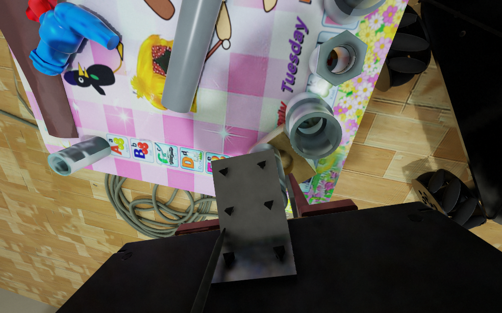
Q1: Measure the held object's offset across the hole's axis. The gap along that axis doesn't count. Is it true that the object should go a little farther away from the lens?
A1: Yes
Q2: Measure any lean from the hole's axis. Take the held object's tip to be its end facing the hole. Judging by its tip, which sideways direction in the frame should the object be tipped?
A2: Right
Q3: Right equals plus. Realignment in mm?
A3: 15.4 mm
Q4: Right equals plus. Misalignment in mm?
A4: -15.4 mm
